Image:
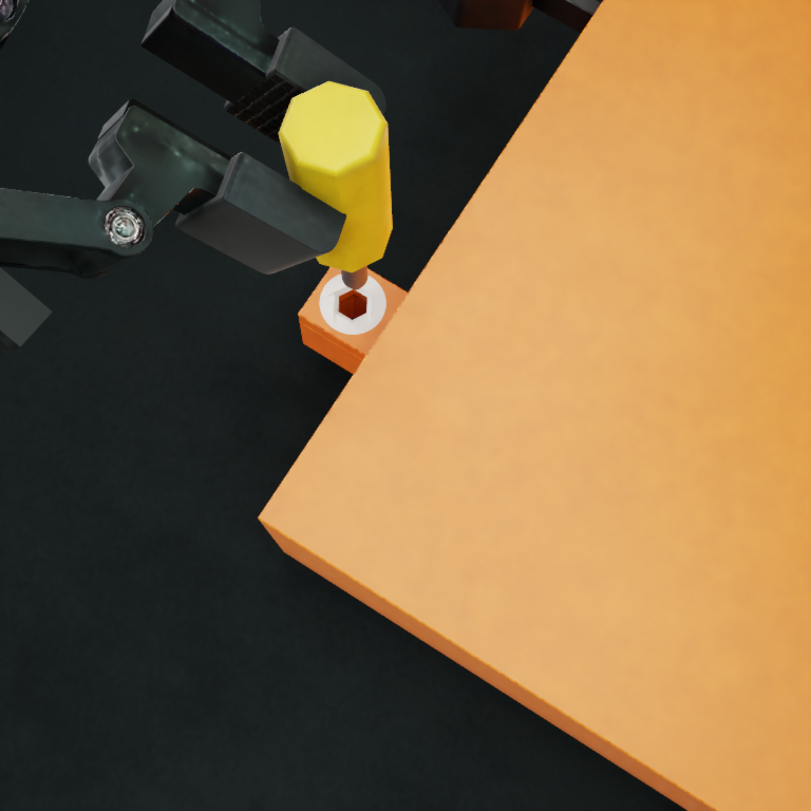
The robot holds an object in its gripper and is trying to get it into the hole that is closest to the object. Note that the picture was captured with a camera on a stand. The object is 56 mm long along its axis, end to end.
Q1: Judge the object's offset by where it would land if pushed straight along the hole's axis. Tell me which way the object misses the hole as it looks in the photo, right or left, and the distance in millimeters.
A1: Right, 1 millimeter

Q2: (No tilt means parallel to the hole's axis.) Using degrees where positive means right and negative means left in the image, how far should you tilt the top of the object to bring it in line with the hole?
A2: 3°

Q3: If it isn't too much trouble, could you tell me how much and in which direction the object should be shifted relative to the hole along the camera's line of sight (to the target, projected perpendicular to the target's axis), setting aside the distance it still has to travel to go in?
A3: 7 mm away from the camera

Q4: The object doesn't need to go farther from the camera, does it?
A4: Yes, it does.
